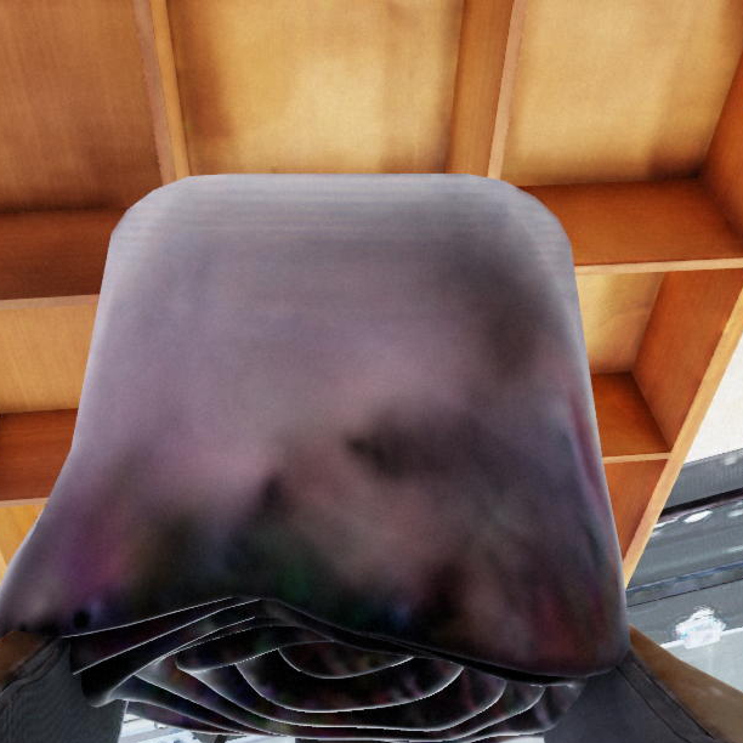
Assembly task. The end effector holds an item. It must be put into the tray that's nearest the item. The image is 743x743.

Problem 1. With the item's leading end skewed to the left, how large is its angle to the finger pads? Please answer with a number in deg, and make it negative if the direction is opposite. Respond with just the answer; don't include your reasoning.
0
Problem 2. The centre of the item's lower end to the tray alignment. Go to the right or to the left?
right
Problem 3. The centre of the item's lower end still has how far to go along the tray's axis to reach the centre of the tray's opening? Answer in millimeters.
75 mm
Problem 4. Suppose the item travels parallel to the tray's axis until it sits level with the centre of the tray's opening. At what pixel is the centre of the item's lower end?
[303, 138]
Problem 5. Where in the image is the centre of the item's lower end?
[335, 332]
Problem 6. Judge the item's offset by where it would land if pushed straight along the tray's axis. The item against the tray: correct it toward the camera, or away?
away
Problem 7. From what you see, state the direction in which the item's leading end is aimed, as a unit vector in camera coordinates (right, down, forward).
[0.03, -0.89, 0.46]
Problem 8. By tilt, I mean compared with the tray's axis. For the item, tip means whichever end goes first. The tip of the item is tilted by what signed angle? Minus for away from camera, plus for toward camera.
+14°
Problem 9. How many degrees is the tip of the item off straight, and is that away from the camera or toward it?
14°, toward the camera
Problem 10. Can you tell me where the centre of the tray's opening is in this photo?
[333, 146]
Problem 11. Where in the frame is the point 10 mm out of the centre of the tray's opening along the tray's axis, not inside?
[338, 166]
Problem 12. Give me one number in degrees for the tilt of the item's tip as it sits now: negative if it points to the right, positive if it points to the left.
-9°
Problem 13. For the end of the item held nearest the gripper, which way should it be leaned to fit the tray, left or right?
right
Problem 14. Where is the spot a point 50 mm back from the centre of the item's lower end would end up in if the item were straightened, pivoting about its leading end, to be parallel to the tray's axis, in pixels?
[369, 543]
